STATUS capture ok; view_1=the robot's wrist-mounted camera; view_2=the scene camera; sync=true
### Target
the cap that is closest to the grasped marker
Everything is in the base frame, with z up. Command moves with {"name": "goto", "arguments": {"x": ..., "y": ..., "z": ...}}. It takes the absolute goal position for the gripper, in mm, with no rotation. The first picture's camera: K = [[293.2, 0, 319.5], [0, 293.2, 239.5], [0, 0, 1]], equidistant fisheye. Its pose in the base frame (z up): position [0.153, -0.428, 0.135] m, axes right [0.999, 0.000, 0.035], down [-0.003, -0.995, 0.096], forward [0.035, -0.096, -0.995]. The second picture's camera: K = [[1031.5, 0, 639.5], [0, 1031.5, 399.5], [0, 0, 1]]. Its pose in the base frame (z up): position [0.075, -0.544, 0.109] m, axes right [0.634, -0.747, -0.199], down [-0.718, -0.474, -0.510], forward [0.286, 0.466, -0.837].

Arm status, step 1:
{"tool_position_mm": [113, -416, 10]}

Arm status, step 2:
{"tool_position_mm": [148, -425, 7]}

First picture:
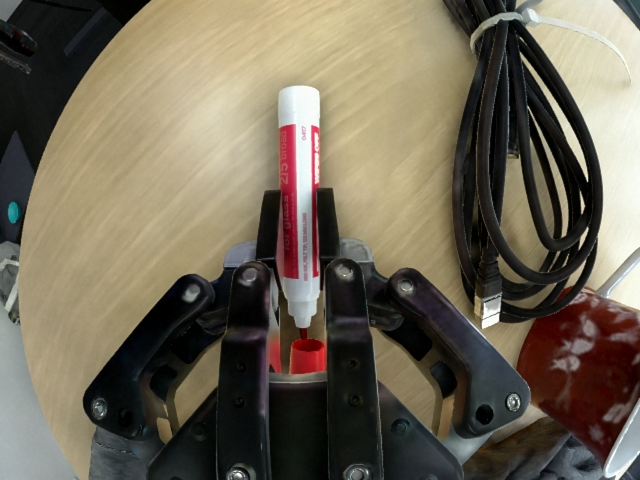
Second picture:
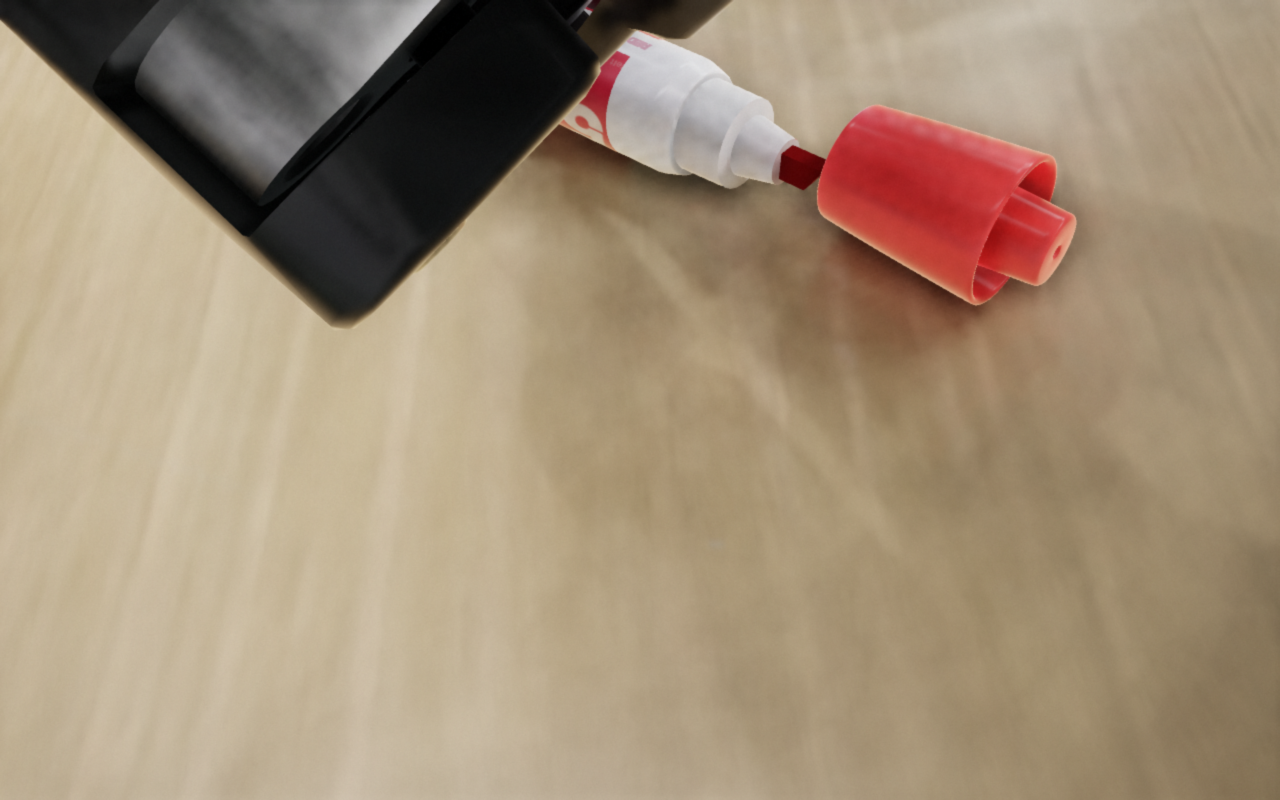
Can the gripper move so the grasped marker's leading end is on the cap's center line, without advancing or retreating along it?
{"name": "goto", "arguments": {"x": 150, "y": -425, "z": 9}}
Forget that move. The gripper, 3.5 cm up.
{"name": "goto", "arguments": {"x": 148, "y": -425, "z": 42}}
